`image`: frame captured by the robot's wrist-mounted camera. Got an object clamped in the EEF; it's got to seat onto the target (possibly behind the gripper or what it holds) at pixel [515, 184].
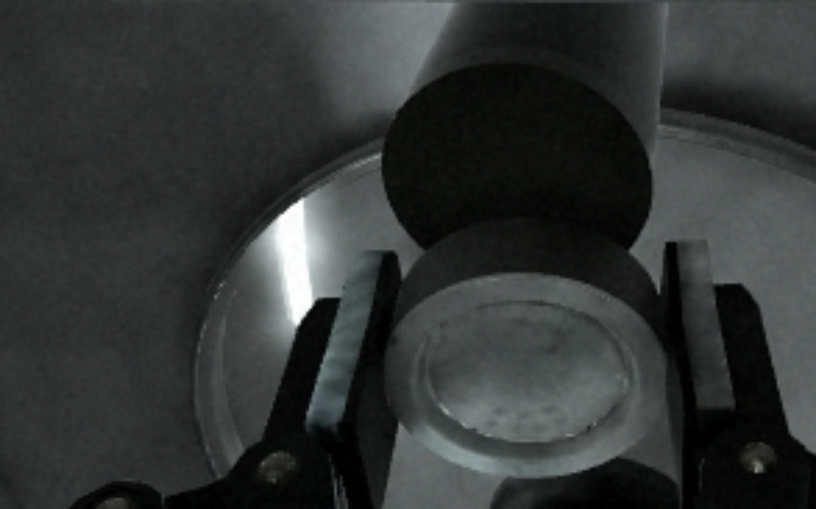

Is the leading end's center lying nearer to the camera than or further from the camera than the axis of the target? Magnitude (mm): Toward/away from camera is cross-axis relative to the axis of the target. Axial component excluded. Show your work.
Leading end at x=529, y=323, target at x=515, y=184
Gap along the axis ≈ 7.9 mm
Pushed straight on, it lands at x=536, y=289
Its miss has a component of 97.4 px further from the camera
Scale that way ≈ 5.13 px/mm
Offset = 97.4 / 5.13 = 19.0 mm
Answer: Further, 19.0 mm
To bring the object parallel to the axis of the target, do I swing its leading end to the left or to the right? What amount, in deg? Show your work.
Leading end at x=529, y=323
10 mm back along its center line: x=526, y=371
If it were straight, that would be at x=520, y=370
The difference has a component of 7.0 px to the right
At about 6.95 px/mm, that's 7.0 / 6.95 = 1.0 mm
Its rear end leans asin(1.0 / 10) = 6° that way, so its leading end points to the left
Answer: Right, 6 deg
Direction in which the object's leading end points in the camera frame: [0.01, -0.57, 0.82]
